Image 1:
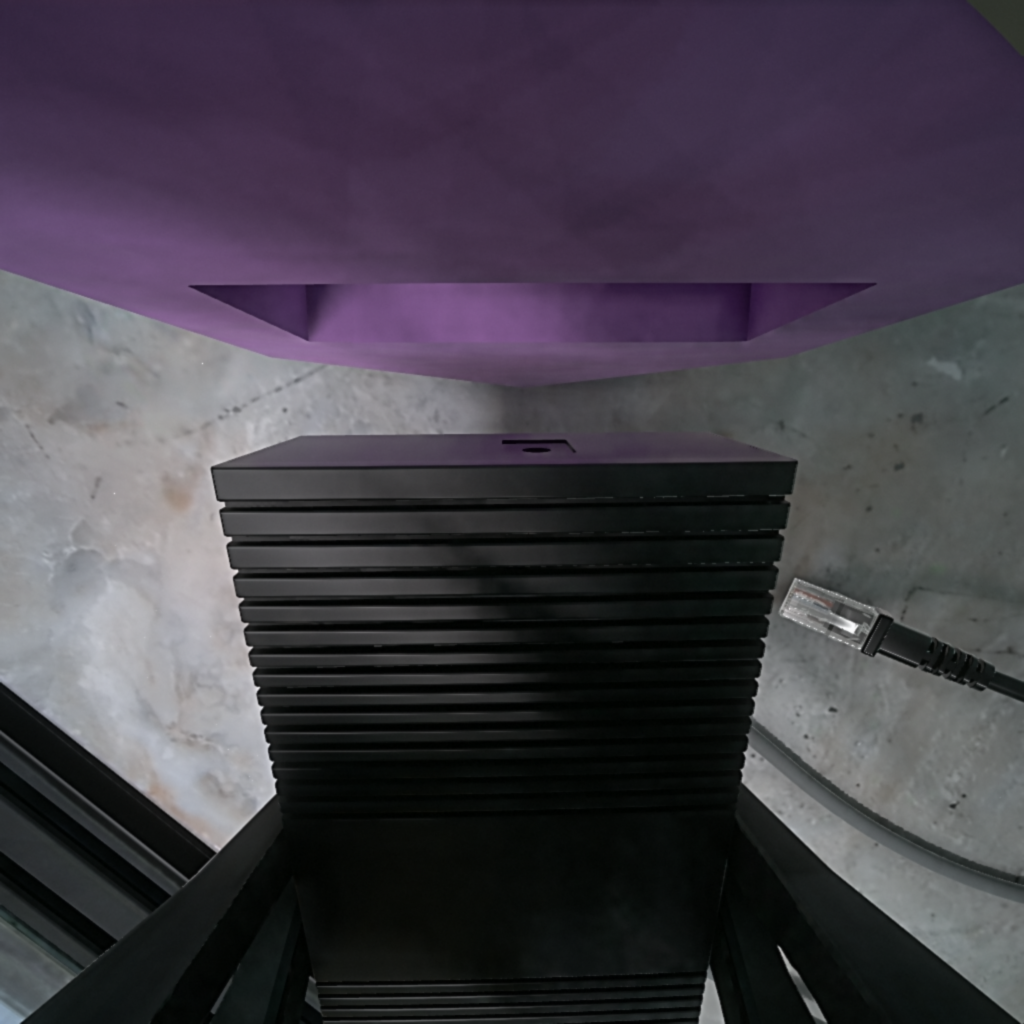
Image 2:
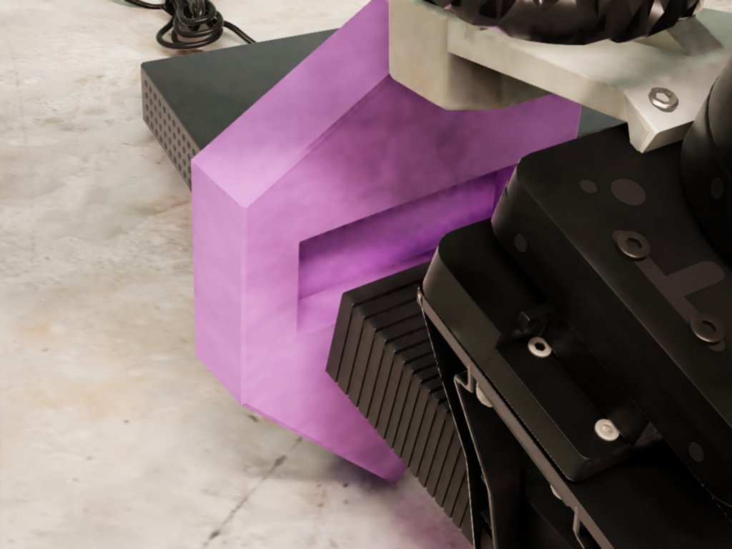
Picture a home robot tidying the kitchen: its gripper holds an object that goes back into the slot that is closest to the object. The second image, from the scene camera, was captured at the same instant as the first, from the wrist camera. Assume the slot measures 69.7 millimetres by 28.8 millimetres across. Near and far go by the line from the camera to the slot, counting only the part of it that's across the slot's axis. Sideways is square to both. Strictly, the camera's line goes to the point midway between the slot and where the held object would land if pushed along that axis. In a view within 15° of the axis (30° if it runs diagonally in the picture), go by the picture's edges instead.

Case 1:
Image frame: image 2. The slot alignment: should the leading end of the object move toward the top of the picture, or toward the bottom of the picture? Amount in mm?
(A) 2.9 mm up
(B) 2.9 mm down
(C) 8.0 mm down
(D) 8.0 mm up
A
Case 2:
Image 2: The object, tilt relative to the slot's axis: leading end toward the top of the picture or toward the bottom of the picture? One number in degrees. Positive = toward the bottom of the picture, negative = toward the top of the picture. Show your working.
Leading end at (449, 288)
10 mm back along its center line: (474, 315)
If it were straight, that would be at (475, 310)
The difference has a component of 3.9 px toward the bottom of the picture
At about 4.29 px/mm, that's 3.9 / 4.29 = 0.9 mm
Its tail end leans asin(0.9 / 10) = 5° that way, so its leading end points toward the top of the picture
Final answer: -5
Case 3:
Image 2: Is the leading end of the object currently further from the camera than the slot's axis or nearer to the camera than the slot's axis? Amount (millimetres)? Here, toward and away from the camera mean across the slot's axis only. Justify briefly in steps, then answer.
Image 2: leading end at (449, 288), slot at (417, 245)
Image 1: leading end at (506, 445), slot at (526, 319)
Let g be the gap along the axis, d the offset away from image 2's camera, and s the offset downward in image 2
s ≈ 2.9 mm
In image 2 it looks 12.3 mm out along the axis: 0.78 g + 0.63 d = 12.3
In image 1 it looks -2.6 mm across the axis (right is positive): 0.66 d - 0.75 s = -2.6
Solving: g = 16.3 mm, d = -0.6 mm
Final answer: 0.6 mm nearer
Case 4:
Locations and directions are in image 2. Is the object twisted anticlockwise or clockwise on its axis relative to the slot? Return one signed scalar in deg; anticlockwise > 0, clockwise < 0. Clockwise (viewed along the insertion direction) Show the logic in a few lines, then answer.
Across its leading end, its midline runs from (333, 332) to (553, 249)
Matched to the slot, that would run from (332, 336) to (555, 245)
So it's rolled about 2° clockwise
Final answer: -2
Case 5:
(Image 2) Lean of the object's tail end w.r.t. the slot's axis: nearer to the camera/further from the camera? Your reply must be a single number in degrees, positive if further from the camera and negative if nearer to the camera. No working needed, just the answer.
7
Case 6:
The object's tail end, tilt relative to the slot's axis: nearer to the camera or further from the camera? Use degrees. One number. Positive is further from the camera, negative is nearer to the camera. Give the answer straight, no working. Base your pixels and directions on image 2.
7
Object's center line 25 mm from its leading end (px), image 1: (508, 606)
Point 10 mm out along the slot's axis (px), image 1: (525, 398)
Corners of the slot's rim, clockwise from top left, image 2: (299, 240), (533, 156), (520, 250), (296, 339)
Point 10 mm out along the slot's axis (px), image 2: (442, 266)
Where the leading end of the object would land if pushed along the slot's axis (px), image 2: (408, 253)
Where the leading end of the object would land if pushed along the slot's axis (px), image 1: (506, 322)
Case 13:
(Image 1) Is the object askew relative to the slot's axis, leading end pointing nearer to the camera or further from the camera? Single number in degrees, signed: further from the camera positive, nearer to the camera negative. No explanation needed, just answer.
-9
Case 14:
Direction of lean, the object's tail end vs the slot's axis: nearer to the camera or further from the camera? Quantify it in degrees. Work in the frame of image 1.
9° further
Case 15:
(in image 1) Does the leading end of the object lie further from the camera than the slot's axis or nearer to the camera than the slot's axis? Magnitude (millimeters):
1.5 mm further
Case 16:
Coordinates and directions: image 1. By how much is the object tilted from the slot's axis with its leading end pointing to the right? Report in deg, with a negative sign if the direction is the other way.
-1
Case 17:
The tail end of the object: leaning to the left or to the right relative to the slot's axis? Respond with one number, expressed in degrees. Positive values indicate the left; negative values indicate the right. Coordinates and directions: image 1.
-1
